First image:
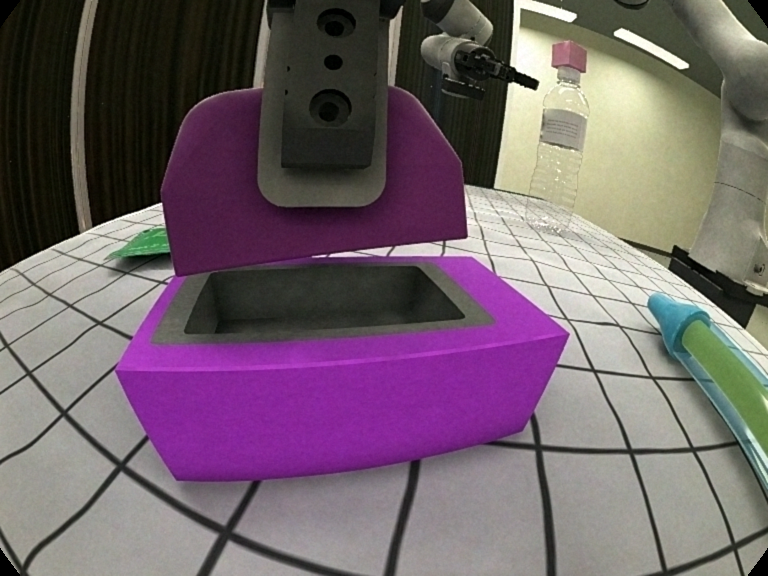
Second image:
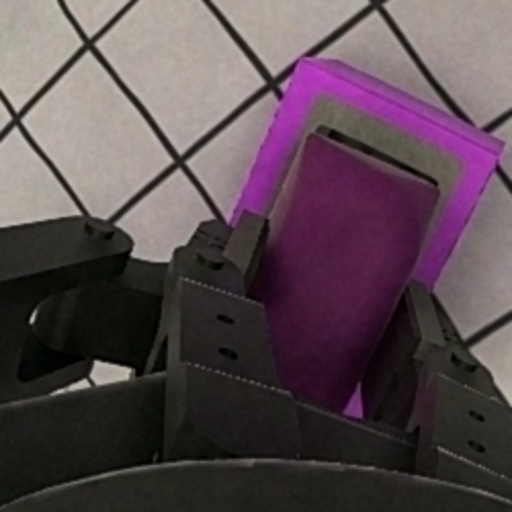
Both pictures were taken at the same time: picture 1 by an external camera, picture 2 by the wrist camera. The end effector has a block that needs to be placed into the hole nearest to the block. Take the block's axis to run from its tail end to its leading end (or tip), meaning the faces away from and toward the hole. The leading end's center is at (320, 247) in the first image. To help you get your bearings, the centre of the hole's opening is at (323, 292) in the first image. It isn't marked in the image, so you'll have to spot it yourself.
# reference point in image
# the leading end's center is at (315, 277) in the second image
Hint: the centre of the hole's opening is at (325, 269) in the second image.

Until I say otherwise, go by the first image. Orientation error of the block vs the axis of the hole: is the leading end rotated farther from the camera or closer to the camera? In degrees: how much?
closer, 13°
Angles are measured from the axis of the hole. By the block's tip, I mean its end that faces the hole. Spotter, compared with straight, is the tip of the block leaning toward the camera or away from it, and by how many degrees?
Toward the camera, 13°
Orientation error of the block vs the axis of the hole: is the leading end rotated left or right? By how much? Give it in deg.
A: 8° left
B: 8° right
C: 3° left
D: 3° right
B
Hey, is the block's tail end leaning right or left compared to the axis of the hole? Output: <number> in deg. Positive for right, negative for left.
-8
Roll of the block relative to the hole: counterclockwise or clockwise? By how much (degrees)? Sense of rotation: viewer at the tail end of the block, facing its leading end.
counterclockwise, 1°
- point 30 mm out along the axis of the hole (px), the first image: (327, 171)
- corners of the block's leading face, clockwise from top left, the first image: (172, 279), (209, 259), (417, 231), (471, 238)
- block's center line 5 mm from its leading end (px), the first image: (318, 227)
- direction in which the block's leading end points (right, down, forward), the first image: [0.08, 0.97, 0.24]
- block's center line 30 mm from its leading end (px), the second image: (318, 315)
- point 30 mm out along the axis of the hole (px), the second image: (291, 301)
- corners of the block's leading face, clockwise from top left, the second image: (307, 128), (431, 182), (324, 414), (205, 368)
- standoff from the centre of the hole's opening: 12 mm
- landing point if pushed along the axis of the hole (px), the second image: (327, 266)
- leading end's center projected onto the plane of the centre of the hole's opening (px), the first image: (319, 292)
